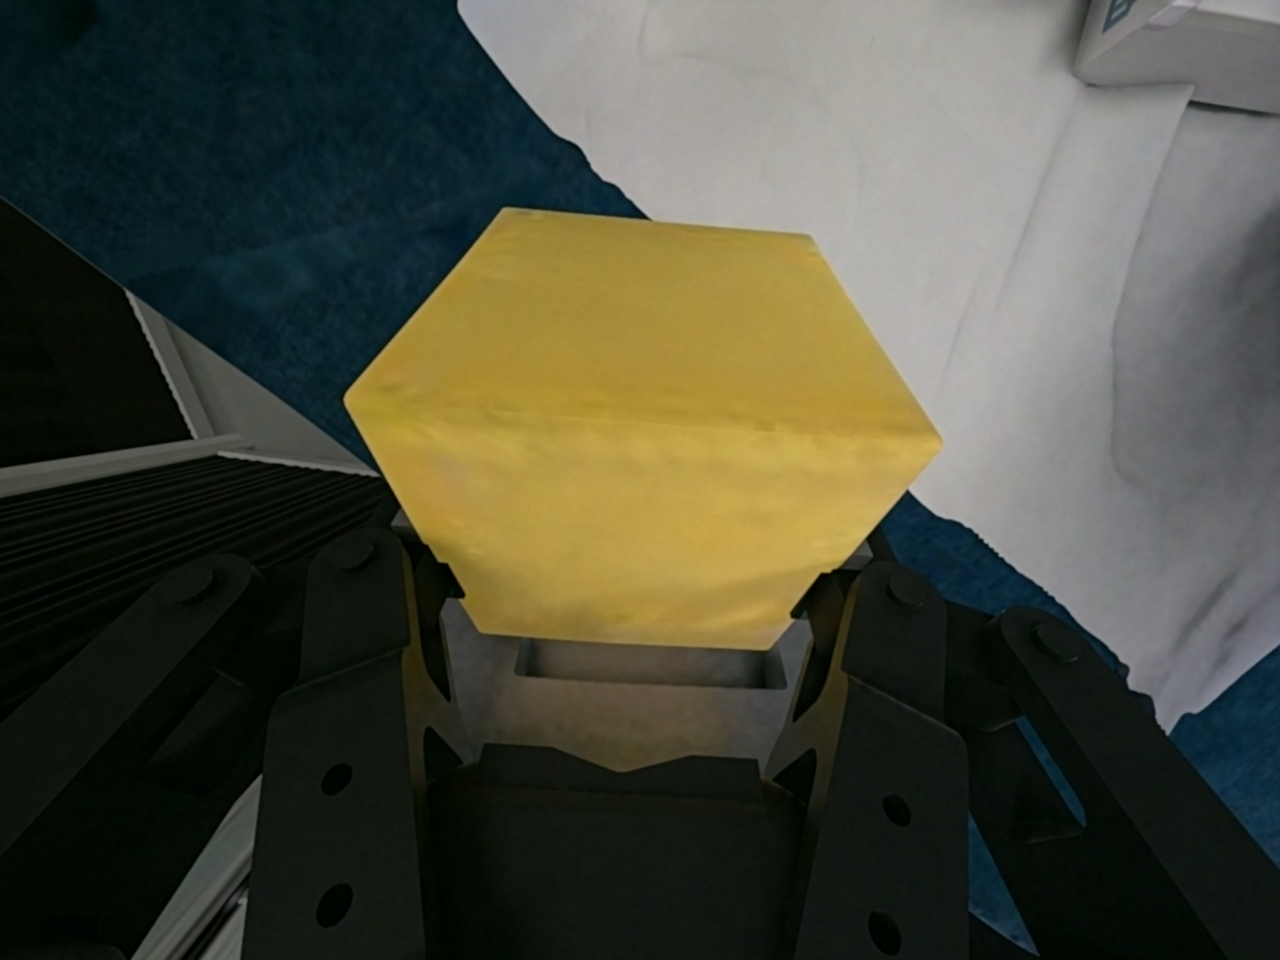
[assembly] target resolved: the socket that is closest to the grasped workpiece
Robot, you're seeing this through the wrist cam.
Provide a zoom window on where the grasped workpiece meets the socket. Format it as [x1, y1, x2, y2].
[250, 190, 980, 920]
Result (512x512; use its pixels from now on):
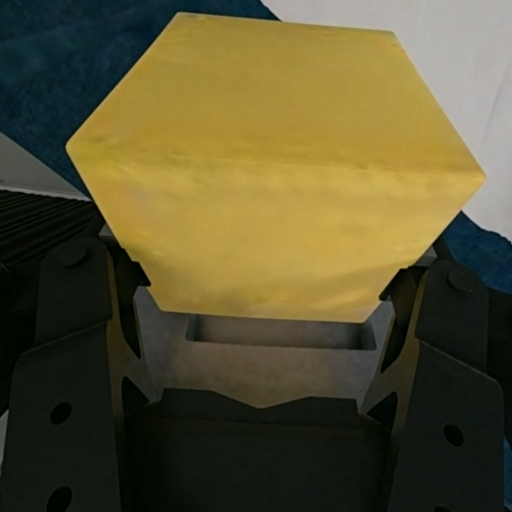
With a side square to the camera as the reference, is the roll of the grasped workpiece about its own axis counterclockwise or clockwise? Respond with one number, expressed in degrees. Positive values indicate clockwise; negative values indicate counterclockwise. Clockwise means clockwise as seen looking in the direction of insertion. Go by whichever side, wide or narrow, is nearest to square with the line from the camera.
-1
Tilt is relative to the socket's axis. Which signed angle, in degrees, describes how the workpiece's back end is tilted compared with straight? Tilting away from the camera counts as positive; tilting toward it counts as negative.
-8°
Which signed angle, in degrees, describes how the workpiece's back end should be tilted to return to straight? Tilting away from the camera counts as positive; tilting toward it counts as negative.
+8°
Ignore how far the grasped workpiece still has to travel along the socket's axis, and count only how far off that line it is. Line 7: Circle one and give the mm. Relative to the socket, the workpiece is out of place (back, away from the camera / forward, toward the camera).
Forward, toward the camera, 4.3 mm
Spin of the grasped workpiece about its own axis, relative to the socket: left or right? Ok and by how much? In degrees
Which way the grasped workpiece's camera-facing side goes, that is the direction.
0°
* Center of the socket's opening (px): (282, 267)
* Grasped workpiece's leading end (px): (268, 235)
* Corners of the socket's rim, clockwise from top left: (217, 210), (347, 219), (378, 352), (183, 341)
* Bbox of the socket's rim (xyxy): [183, 210, 378, 352]
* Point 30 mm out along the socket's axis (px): (288, 224)
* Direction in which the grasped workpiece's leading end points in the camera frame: [-0.07, 0.66, 0.75]
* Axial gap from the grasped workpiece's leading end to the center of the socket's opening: 26.1 mm
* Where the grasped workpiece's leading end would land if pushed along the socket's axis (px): (265, 272)
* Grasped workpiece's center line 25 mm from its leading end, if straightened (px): (272, 188)
